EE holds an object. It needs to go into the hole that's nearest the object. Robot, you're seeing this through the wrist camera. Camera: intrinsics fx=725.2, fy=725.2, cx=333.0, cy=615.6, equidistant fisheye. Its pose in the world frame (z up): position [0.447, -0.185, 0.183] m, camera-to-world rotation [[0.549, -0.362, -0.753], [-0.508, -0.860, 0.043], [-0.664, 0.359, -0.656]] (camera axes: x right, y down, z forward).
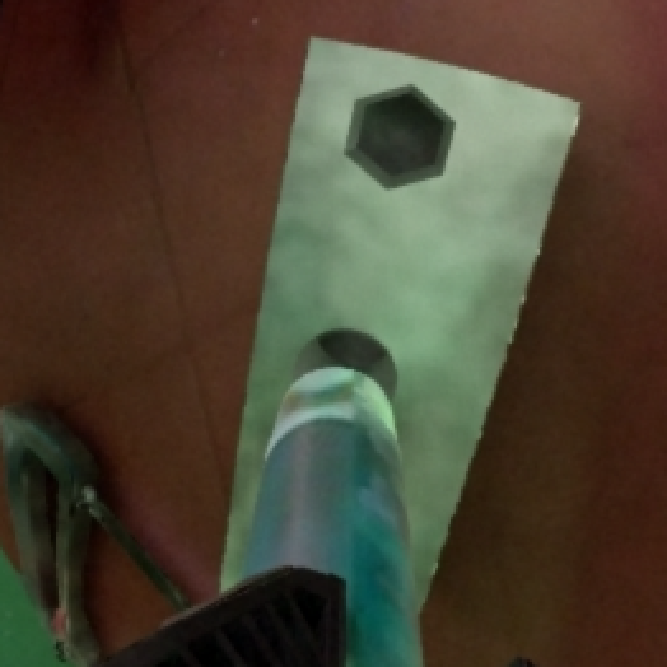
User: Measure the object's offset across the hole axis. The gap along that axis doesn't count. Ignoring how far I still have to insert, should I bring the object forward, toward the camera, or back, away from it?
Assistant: I should bring it back.
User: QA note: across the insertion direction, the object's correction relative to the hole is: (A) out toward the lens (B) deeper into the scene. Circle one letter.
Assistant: B
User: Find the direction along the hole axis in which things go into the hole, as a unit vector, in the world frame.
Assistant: [-0.31, 0.53, -0.79]
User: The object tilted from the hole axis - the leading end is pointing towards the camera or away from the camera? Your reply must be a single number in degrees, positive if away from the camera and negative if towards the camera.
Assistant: -1
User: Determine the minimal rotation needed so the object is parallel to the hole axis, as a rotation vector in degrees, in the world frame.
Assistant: [-4, -2, 0]
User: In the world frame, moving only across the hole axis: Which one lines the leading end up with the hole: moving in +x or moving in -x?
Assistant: -x
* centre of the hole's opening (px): (344, 378)
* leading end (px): (335, 418)
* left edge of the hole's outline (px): (293, 367)
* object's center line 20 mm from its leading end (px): (333, 472)
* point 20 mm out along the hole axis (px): (336, 415)
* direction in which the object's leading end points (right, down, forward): [0.02, -0.65, 0.76]
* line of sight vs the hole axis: 21 degrees
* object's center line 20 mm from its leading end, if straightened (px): (324, 469)
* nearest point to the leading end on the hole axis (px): (333, 430)
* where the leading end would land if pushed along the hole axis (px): (347, 368)
